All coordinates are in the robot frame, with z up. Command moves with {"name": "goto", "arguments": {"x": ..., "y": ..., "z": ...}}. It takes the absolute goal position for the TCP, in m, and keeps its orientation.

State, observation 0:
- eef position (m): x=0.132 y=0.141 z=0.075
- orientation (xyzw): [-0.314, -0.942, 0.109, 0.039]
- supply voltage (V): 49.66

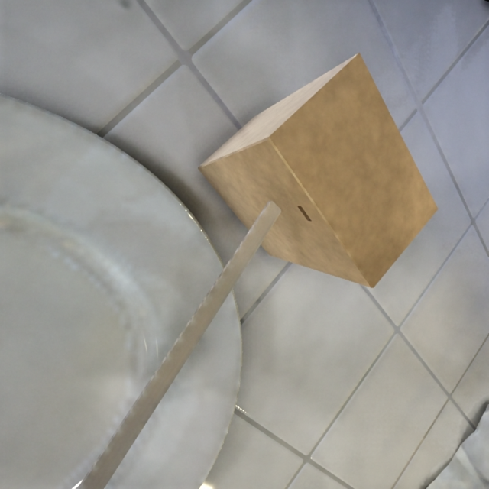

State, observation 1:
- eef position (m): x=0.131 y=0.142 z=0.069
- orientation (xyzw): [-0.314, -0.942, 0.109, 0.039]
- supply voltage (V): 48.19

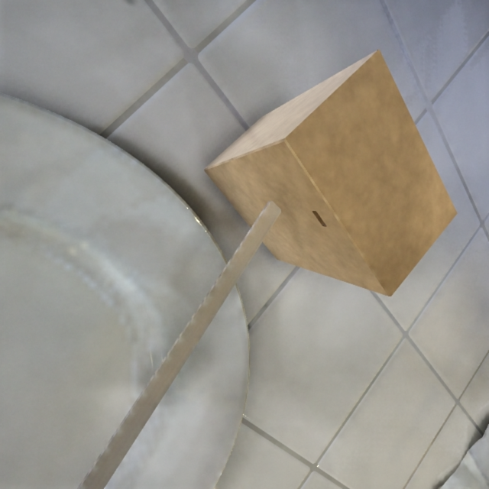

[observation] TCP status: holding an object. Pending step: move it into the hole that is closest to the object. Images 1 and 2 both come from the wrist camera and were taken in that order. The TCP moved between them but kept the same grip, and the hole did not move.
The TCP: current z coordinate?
0.069 m
